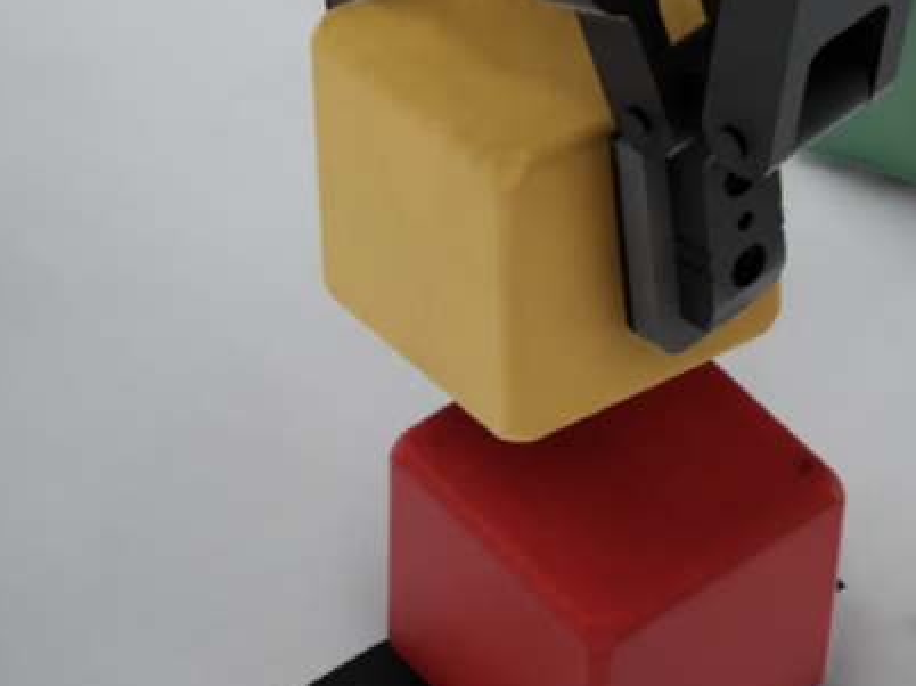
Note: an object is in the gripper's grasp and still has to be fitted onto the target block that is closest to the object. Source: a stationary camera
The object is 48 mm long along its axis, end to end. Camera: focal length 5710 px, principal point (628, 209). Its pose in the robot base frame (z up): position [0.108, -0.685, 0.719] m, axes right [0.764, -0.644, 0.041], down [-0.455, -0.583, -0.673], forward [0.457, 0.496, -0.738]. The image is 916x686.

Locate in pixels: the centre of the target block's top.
(618, 458)
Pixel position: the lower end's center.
(551, 313)
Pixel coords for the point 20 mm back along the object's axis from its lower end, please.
(548, 197)
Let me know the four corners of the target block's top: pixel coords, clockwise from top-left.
(385, 436), (636, 284), (852, 481), (599, 643)
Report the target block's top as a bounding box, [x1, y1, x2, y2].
[385, 284, 852, 643]
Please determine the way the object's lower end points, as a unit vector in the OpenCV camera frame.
[0.01, 0.82, 0.58]
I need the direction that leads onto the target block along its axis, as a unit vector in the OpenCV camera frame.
[-0.04, 0.67, 0.74]
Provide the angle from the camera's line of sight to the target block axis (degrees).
40
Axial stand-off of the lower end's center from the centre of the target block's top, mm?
16.7 mm
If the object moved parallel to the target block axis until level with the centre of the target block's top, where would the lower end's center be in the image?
(547, 390)
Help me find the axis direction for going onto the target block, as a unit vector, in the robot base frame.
[0.00, 0.00, -1.00]
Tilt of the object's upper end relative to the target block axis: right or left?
Left
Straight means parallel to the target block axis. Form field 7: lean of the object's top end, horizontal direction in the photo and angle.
Left, 3°
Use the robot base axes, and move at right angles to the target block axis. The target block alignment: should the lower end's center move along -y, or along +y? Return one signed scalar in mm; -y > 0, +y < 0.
16.1
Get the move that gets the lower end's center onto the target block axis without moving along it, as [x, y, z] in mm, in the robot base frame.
[-0.3, -16.1, 0.0]
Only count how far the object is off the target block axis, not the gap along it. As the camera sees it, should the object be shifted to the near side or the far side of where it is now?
the near side
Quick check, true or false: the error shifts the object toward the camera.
False
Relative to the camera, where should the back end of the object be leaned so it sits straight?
Toward the camera
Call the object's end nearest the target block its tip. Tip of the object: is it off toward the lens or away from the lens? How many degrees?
Toward the lens, 12°
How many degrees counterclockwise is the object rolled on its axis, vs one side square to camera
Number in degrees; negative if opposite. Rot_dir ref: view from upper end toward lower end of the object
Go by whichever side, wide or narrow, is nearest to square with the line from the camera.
35
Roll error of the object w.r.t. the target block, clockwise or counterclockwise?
Clockwise
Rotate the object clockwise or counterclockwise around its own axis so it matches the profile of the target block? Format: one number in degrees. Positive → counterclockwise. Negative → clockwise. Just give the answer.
4
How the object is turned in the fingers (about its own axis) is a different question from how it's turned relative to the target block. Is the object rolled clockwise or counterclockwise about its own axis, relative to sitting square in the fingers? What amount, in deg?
8 degrees clockwise
